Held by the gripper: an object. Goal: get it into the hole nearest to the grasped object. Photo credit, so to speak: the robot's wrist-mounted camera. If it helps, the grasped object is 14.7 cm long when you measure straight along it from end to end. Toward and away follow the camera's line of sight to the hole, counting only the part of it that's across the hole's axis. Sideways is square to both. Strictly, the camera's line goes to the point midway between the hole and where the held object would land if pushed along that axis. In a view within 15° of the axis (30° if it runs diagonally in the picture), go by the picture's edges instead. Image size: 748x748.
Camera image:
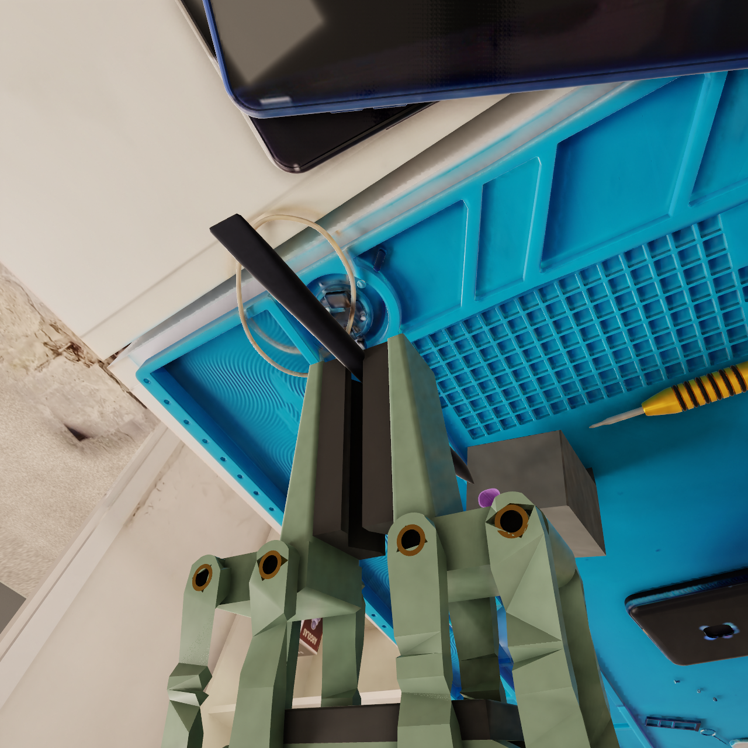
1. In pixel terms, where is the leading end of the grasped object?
(473, 483)

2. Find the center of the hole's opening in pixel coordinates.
(489, 498)

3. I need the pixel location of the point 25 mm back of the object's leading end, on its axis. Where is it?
(450, 459)

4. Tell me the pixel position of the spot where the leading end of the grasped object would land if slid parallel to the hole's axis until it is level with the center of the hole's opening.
(484, 494)

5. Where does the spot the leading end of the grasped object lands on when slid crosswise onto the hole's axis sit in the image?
(478, 487)

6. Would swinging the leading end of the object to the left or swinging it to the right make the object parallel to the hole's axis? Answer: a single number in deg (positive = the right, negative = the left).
0

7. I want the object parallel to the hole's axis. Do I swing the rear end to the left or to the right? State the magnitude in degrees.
0°

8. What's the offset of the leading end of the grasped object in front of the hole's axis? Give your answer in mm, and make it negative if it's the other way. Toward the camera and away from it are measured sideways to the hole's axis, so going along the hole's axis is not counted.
-2.8

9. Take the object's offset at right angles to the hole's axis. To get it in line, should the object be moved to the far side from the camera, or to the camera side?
To the camera side, 2.8 mm.

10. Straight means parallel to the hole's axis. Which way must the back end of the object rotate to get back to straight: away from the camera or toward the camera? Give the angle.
Away from the camera, 6°
